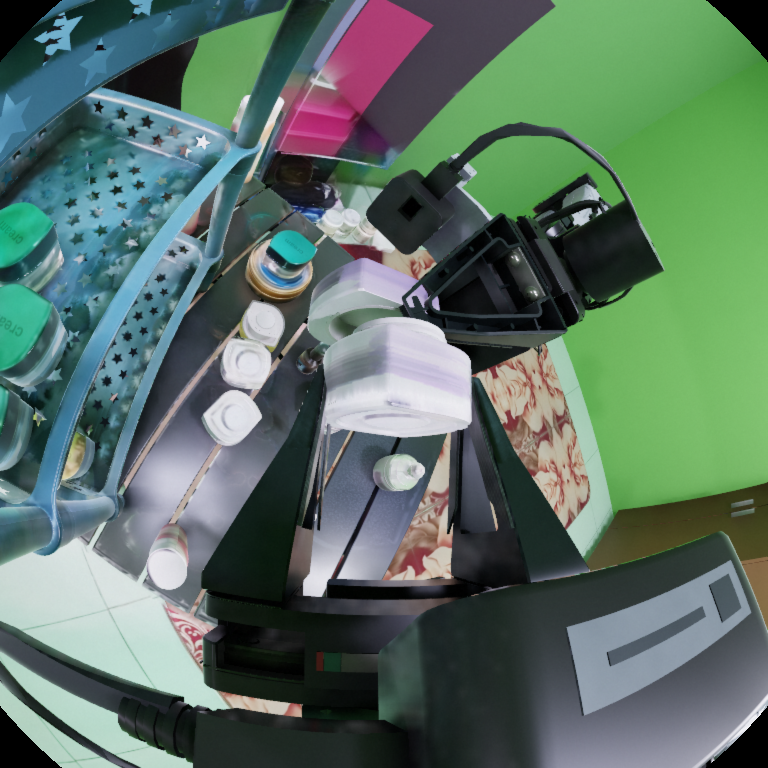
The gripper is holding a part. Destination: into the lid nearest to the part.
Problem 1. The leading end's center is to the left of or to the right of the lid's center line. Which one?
Right

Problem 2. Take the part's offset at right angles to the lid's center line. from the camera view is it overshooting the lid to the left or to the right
to the right

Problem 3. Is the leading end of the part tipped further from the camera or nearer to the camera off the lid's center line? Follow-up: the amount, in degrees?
1° nearer

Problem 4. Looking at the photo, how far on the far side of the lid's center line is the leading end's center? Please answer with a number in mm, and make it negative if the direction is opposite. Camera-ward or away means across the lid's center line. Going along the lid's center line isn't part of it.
-8.3

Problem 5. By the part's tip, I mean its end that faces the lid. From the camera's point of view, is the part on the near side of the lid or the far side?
The near side.
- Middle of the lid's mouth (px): (374, 331)
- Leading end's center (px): (398, 339)
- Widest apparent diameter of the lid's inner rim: 92 px
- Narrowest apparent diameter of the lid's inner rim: 41 px
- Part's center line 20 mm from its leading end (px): (397, 389)
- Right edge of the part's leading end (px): (444, 340)
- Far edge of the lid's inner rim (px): (375, 350)
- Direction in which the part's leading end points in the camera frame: [0.03, -0.95, 0.30]
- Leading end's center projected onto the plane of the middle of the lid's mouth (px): (398, 322)
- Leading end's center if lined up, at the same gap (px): (374, 347)
